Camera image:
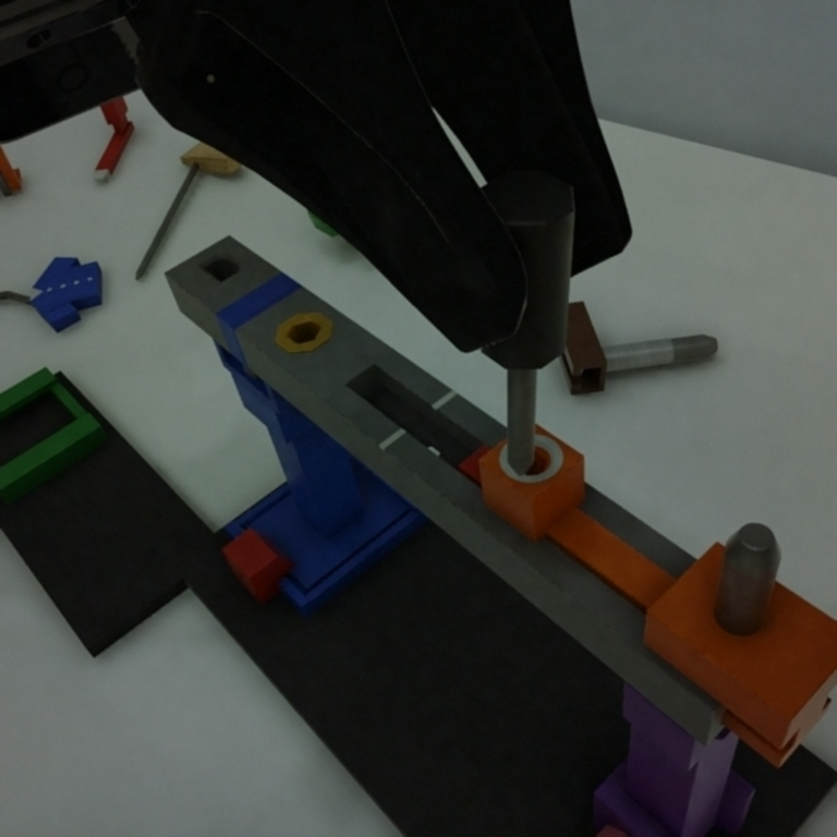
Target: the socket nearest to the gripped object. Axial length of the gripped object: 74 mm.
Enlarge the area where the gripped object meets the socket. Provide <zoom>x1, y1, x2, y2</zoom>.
<zoom>400, 370, 610, 580</zoom>
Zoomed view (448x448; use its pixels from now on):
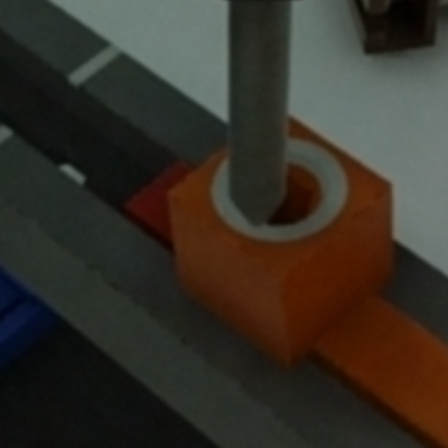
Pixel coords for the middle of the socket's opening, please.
[279, 188]
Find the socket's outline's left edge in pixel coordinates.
[233, 191]
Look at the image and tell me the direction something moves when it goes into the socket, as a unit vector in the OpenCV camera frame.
[0.13, 0.68, 0.72]
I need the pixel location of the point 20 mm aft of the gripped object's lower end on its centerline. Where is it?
[258, 93]
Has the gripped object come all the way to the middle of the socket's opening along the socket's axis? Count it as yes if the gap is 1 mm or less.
no
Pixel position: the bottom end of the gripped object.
[256, 220]
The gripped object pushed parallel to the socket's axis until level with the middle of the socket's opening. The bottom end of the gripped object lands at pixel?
[259, 258]
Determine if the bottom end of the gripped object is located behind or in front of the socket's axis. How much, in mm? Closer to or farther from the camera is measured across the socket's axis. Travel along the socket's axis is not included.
10 mm in front
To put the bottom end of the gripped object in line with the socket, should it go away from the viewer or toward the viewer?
away
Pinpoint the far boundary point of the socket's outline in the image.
[276, 153]
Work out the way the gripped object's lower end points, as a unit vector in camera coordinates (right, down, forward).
[0.07, 0.67, 0.74]
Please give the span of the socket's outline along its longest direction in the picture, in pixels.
91
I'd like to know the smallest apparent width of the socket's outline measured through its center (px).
69
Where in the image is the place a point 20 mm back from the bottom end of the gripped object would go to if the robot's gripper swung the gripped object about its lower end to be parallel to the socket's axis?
[245, 91]
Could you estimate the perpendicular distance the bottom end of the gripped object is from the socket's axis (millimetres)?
10
